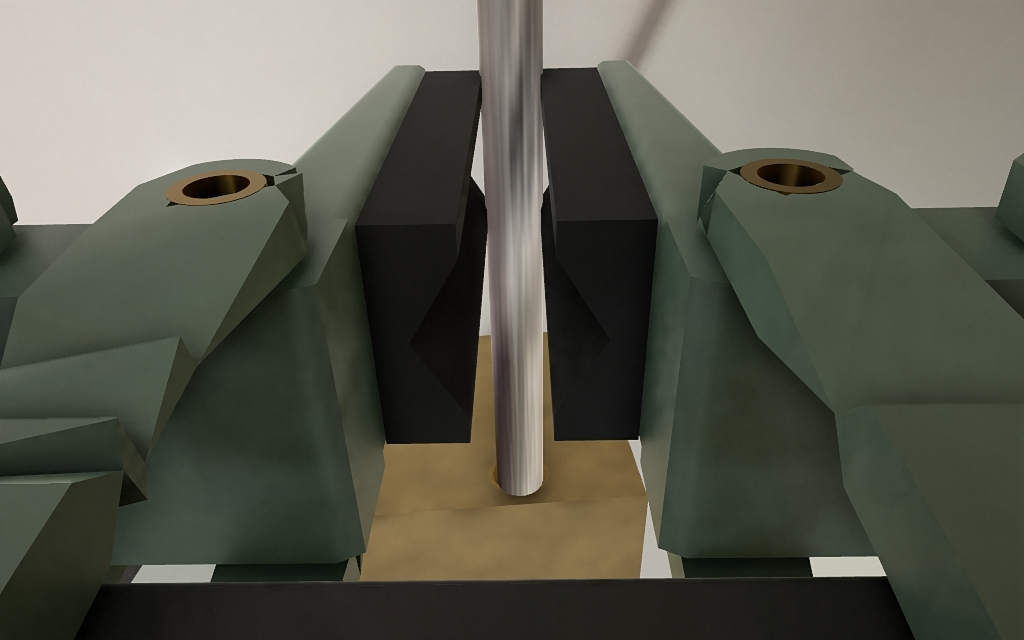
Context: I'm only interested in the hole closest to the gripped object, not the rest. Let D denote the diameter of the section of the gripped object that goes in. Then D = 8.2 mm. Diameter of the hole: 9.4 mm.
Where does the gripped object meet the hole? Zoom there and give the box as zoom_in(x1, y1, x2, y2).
zoom_in(350, 350, 600, 600)
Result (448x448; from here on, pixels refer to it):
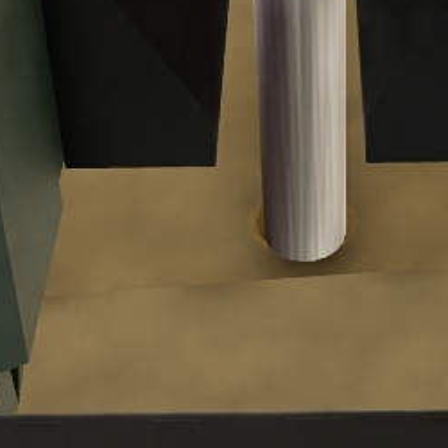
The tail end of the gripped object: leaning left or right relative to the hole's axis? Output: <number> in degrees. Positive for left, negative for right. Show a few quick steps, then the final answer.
Leading end at x=304, y=234
20 mm back along its center line: x=301, y=72
If it were straight, that would be at x=302, y=71
The difference has a component of 1.9 px left
At about 10.85 px/mm, that's 1.9 / 10.85 = 0.2 mm
Its tail end leans asin(0.2 / 20) = 1° that way, so its leading end points right
Answer: 1
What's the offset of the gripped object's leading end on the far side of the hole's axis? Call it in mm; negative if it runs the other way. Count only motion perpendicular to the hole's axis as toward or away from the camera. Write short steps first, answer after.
Leading end at x=304, y=234, hole at x=302, y=221
Gap along the axis ≈ 1.1 mm
Pushed straight in, it lands at x=304, y=242
Its miss has a component of 21.7 px towards the camera
Scale that way ≈ 6.84 px/mm
Offset = 21.7 / 6.84 = 3.2 mm
Answer: -3.2
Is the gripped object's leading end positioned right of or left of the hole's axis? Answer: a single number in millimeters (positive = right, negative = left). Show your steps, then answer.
Leading end at x=304, y=234, hole at x=302, y=221
Gap along the axis ≈ 1.1 mm
Pushed straight in, it lands at x=304, y=242
Its miss has a component of 2.4 px right
Scale that way ≈ 9.86 px/mm
Offset = 2.4 / 9.86 = 0.2 mm
Answer: 0.2
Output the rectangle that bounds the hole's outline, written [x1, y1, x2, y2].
[256, 190, 348, 253]
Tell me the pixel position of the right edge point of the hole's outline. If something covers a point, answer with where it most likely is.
x=348, y=220
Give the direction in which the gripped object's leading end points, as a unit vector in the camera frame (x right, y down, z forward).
[0.02, 0.86, 0.51]
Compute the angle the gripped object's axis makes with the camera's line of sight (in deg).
47 deg
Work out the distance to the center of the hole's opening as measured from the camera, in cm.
13.7 cm
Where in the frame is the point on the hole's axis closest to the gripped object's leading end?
x=301, y=212
